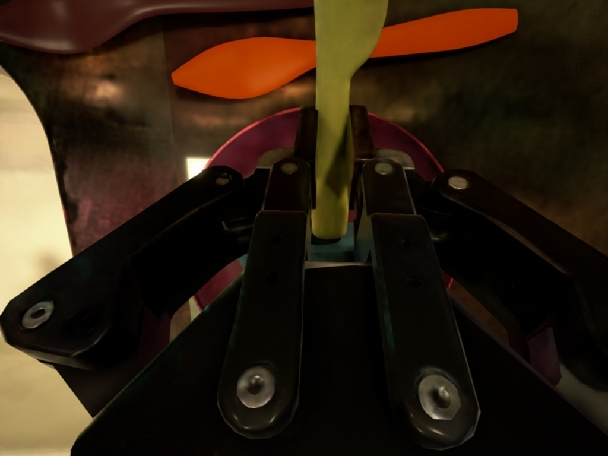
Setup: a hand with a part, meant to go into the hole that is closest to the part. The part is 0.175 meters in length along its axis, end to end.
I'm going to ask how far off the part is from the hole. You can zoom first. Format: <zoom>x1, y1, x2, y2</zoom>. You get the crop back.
<zoom>260, 110, 410, 260</zoom>
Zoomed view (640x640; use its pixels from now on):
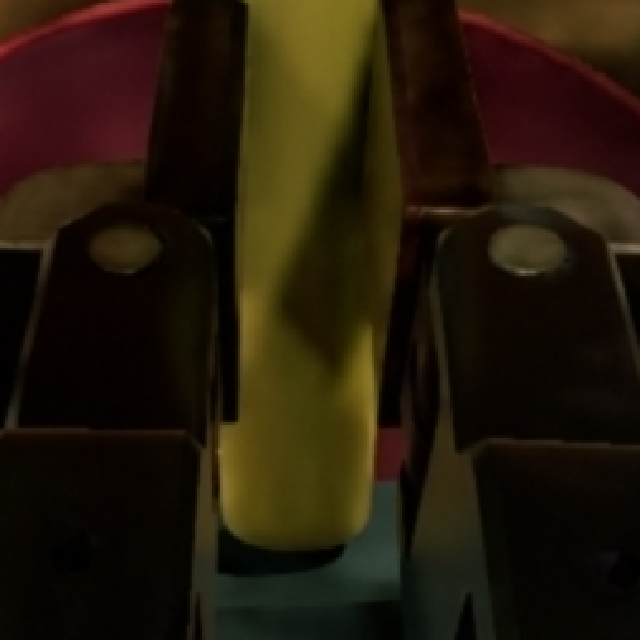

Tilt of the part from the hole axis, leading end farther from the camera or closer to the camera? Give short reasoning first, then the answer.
Leading end at [294, 543]
50 mm back along its center line: [301, 274]
If it were straight, that would be at [254, 258]
The difference has a component of 20.9 px closer to the camera
At about 5.69 px/mm, that's 20.9 / 5.69 = 3.7 mm
Its back end leans asin(3.7 / 50) = 4° that way, so its leading end points farther from the camera
Final answer: Farther

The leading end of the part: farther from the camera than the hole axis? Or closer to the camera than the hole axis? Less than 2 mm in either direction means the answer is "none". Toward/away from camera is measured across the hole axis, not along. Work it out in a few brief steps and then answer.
Leading end at [294, 543], hole at [269, 548]
Gap along the axis ≈ 0.7 mm
Pushed straight in, it lands at [295, 546]
Its miss has a component of 2.1 px closer to the camera
Scale that way ≈ 5.48 px/mm
Offset = 2.1 / 5.48 = 0.4 mm
Final answer: none

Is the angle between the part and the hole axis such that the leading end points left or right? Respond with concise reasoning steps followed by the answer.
Leading end at [294, 543]
50 mm back along its center line: [301, 274]
If it were straight, that would be at [254, 258]
The difference has a component of 43.0 px right
At about 9.14 px/mm, that's 43.0 / 9.14 = 4.7 mm
Its back end leans asin(4.7 / 50) = 5° that way, so its leading end points left
Final answer: Left
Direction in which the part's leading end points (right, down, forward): [0.05, 0.61, 0.79]
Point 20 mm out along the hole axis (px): [253, 450]
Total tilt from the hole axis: 7 degrees
